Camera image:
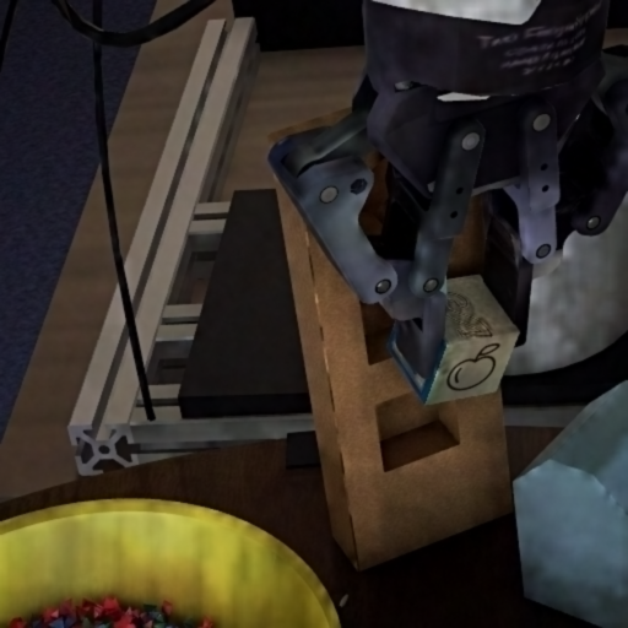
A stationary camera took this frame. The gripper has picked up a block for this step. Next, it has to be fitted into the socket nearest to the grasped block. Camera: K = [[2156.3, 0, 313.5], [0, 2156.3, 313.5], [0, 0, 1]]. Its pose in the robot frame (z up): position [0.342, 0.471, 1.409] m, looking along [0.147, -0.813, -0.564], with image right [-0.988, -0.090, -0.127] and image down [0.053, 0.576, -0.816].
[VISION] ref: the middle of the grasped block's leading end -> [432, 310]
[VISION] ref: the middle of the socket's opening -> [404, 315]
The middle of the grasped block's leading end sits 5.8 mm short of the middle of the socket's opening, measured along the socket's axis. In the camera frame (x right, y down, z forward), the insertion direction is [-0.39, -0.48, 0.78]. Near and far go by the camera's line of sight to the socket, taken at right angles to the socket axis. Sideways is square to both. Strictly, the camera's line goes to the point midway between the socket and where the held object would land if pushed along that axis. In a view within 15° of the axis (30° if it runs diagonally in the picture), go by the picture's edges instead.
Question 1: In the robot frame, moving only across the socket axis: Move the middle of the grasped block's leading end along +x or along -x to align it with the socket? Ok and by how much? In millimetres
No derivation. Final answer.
7.5 mm +x
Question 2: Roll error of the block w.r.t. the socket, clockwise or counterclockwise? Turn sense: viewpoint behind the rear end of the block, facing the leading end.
clockwise
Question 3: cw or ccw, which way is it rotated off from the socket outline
cw
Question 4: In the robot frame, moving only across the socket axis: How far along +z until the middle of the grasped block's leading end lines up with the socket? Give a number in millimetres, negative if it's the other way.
-2.4
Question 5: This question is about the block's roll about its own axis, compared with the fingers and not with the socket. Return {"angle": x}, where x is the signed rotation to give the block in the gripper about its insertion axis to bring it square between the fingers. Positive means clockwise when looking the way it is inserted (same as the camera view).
{"angle": -10}
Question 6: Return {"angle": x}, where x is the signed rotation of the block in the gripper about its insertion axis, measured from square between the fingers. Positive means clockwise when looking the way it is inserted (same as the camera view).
{"angle": 10}
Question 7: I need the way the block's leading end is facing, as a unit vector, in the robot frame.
[0.47, -0.84, 0.27]
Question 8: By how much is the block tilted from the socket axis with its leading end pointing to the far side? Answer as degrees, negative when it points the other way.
-14
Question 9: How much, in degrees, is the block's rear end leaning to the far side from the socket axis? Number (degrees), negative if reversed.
+14
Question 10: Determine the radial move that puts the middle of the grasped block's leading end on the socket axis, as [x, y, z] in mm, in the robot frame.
[7.5, 4.0, -2.4]
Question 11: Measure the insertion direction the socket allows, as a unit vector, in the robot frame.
[0.48, -0.88, 0.00]
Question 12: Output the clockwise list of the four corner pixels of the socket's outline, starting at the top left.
[358, 293], [439, 264], [448, 337], [368, 366]
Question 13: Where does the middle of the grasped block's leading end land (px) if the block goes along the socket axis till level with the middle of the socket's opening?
[425, 302]
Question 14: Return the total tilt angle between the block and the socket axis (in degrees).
16
